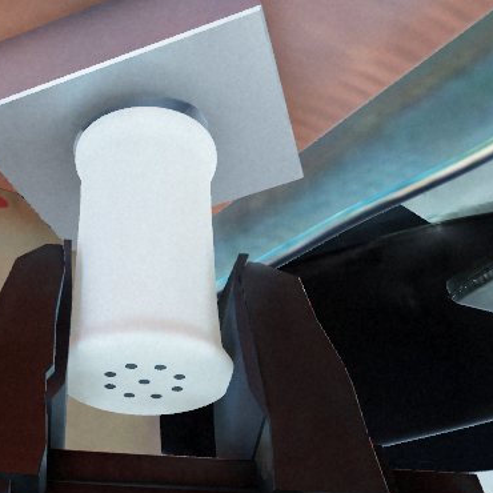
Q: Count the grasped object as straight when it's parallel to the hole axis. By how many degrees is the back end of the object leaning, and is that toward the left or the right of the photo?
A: 10°, toward the left.

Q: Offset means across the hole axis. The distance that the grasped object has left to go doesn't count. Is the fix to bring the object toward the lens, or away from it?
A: Away from the lens, 6 mm.

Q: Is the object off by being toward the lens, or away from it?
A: Toward the lens, 6 mm.

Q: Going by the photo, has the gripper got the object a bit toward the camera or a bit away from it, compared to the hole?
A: A bit toward the camera, 6 mm.

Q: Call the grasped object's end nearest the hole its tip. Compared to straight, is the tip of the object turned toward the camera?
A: No

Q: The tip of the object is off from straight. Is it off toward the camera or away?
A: away

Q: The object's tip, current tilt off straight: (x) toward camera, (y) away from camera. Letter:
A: y
